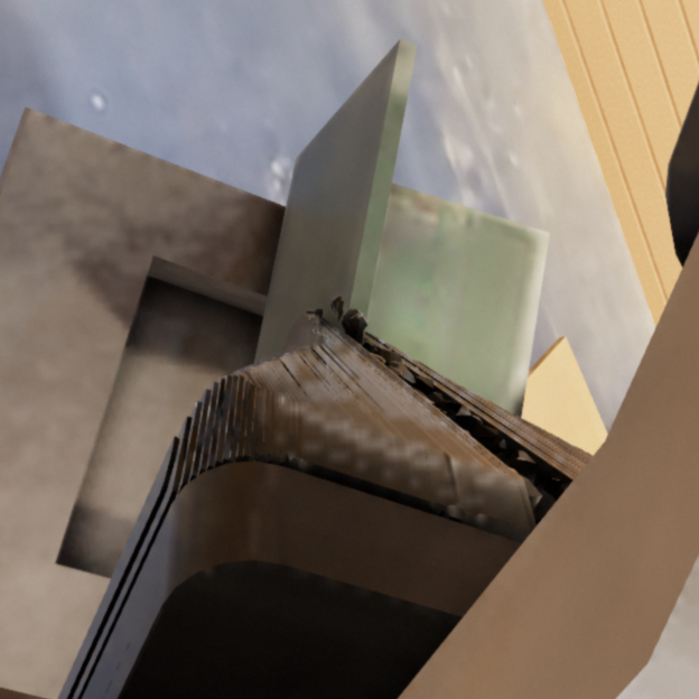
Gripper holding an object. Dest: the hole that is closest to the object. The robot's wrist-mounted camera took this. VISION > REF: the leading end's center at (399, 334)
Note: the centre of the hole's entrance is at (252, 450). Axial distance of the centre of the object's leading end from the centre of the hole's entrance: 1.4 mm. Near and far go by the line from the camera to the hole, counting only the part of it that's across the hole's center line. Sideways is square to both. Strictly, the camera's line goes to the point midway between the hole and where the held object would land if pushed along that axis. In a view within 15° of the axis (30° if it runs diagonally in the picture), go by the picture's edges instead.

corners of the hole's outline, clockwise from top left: (153, 255), (423, 352), (350, 643), (55, 563)
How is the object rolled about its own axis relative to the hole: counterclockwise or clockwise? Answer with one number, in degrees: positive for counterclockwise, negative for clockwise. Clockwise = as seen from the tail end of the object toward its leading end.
+4.7
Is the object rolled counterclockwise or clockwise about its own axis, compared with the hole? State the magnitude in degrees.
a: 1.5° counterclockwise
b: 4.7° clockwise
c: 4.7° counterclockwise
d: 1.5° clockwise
c
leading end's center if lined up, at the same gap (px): (254, 449)
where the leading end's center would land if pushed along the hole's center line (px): (396, 336)
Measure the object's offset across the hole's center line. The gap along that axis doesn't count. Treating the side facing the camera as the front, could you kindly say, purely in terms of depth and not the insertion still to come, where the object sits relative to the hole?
Behind it
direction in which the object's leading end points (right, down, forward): [-0.34, 0.13, 0.93]
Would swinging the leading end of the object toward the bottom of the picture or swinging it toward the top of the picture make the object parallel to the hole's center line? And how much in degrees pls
down, 1.0°
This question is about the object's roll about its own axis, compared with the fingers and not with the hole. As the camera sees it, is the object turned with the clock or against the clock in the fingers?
against
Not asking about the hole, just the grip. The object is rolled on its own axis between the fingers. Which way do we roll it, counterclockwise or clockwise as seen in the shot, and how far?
Clockwise, 5.1°
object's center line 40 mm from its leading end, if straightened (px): (520, 268)
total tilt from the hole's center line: 1.1°
